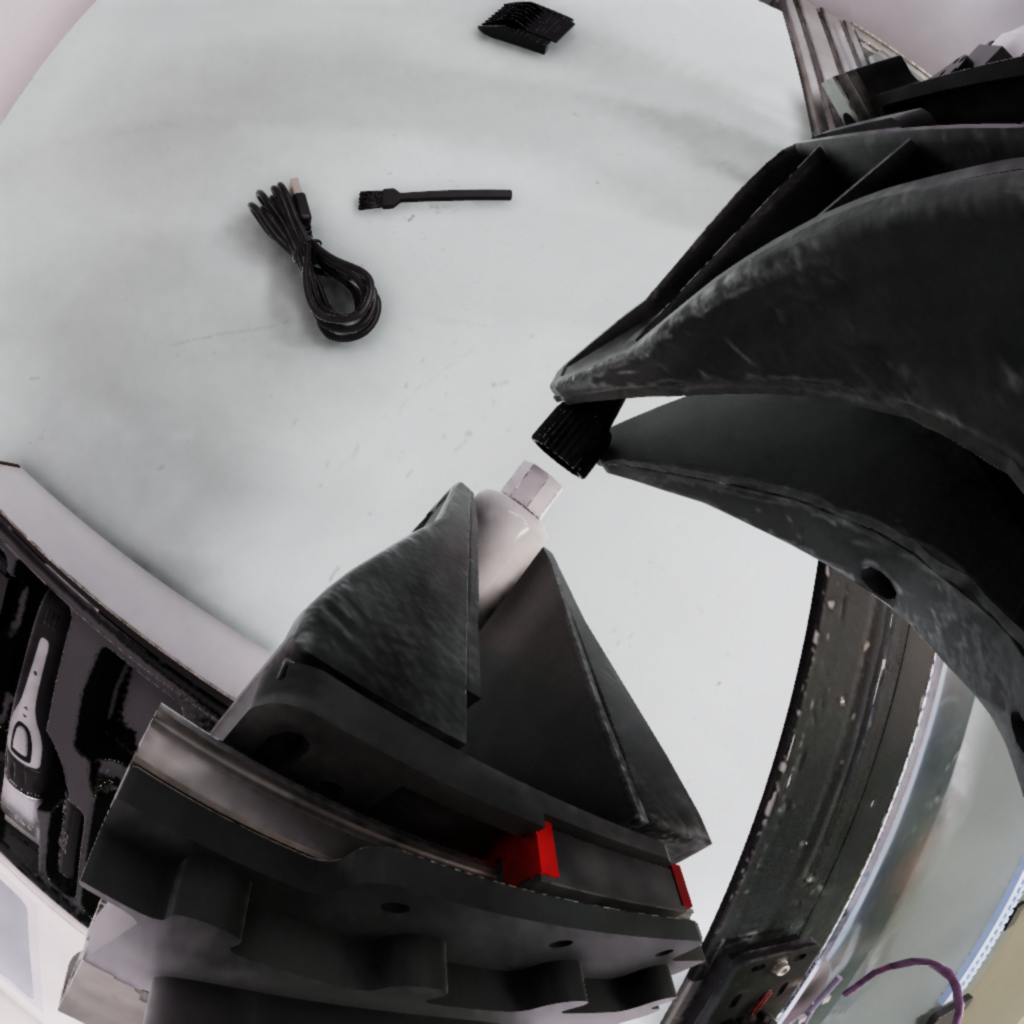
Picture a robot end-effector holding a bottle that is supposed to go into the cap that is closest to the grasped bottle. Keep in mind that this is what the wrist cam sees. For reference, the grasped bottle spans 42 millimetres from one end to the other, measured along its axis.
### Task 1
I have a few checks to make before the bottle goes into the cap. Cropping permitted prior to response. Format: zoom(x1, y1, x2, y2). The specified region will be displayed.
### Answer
zoom(450, 390, 630, 570)
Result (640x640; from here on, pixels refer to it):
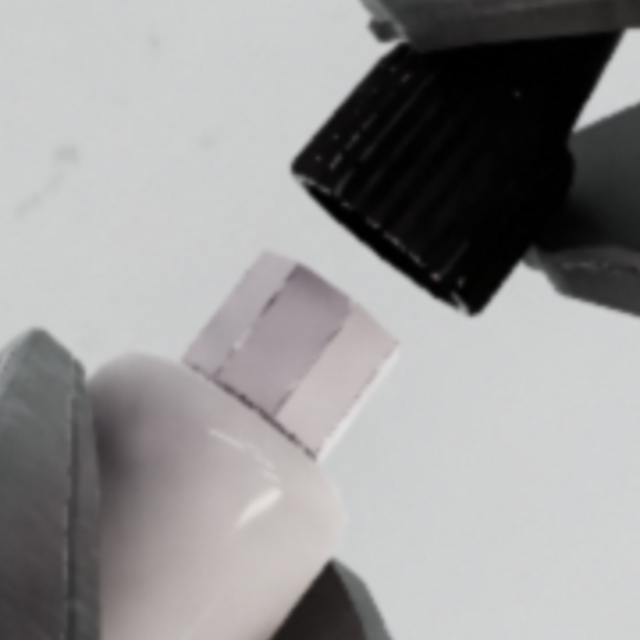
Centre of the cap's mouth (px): x=380, y=244
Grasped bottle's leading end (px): x=332, y=304
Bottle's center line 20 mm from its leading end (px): x=154, y=541
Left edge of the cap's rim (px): x=300, y=180
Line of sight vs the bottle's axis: 79 deg
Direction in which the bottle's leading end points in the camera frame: [0.60, -0.80, 0.09]
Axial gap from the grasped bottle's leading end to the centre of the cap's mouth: 4.9 mm
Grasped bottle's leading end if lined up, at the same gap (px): x=334, y=302
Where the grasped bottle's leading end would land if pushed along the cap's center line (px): x=376, y=248

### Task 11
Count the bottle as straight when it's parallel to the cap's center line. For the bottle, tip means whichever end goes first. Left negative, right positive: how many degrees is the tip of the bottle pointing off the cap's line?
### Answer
-2°

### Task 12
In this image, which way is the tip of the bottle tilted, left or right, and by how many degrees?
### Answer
Left, 2 degrees

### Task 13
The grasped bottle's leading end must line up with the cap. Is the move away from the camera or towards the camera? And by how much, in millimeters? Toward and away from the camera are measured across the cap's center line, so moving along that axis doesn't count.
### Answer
Unclear from this view: probably between 11.0 mm towards and 1.0 mm towards. I'd look again from closer, or from another side.

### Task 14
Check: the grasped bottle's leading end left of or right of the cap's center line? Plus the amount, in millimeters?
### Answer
Left, 0.1 mm

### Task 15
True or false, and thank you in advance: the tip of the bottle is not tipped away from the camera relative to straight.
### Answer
False
